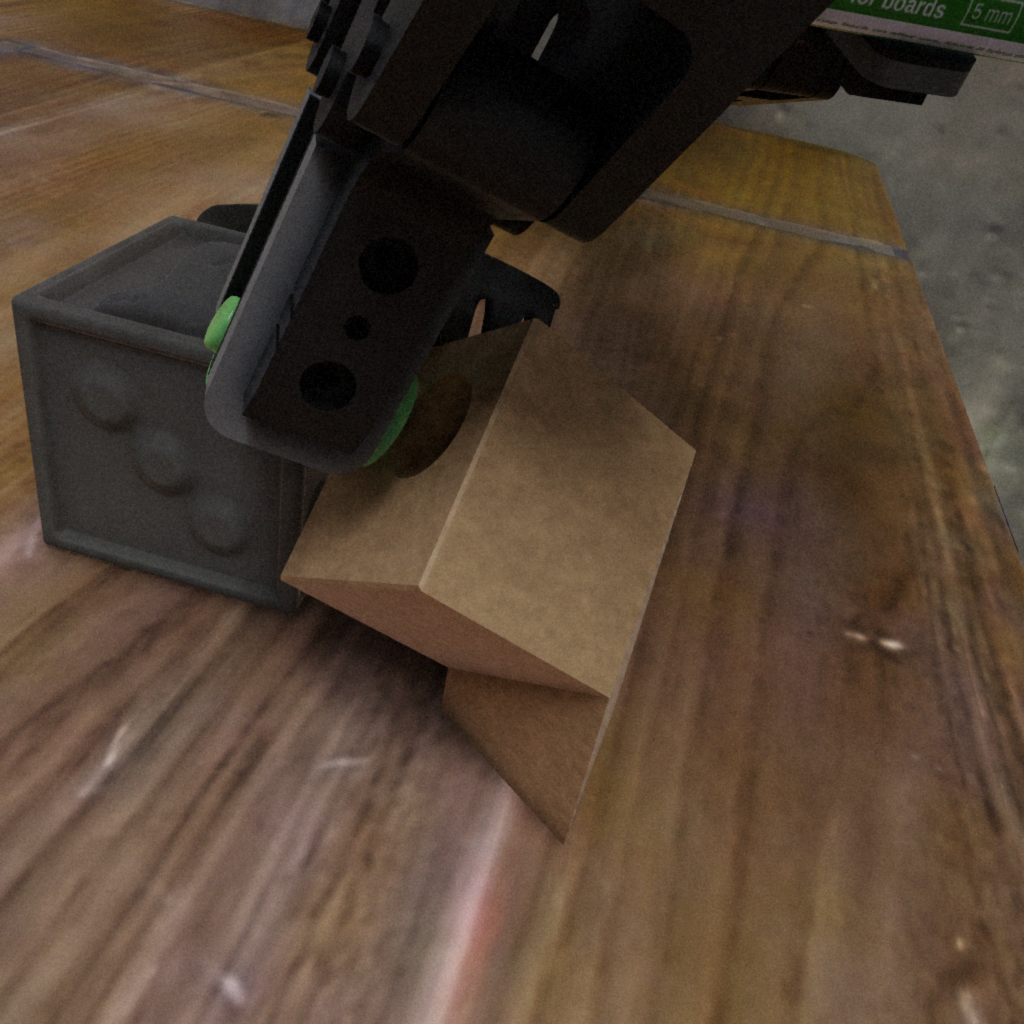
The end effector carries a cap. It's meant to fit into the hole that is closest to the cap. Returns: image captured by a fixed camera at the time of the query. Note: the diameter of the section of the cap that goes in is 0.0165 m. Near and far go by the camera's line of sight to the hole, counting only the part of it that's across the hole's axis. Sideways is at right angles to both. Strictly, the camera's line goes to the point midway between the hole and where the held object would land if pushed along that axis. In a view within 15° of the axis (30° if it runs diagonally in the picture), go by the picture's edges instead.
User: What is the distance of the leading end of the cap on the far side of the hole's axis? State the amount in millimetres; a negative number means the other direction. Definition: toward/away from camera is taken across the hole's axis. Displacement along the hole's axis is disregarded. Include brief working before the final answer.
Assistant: Leading end at (386, 419), hole at (429, 424)
Gap along the axis ≈ 3.8 mm
Pushed straight in, it lands at (406, 432)
Its miss has a component of 14.9 px further from the camera
Scale that way ≈ 2.92 px/mm
Offset = 14.9 / 2.92 = 5.1 mm
So: 5.1

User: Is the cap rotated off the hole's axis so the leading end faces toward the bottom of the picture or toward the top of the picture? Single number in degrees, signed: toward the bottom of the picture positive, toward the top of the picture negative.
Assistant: -3

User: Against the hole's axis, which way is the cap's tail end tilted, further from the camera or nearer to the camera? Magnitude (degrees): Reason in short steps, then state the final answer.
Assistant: Leading end at (386, 419)
20 mm back along its center line: (264, 346)
If it were straight, that would be at (270, 340)
The difference has a component of 2.1 px further from the camera
At about 2.01 px/mm, that's 2.1 / 2.01 = 1.0 mm
Its tail end leans asin(1.0 / 20) = 3° that way, so its leading end points nearer to the camera
So: Further, 3°

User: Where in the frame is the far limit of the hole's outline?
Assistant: (408, 411)

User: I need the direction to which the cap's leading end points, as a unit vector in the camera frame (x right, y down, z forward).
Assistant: [0.76, 0.44, 0.48]

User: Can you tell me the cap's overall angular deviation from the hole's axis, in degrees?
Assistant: 4°
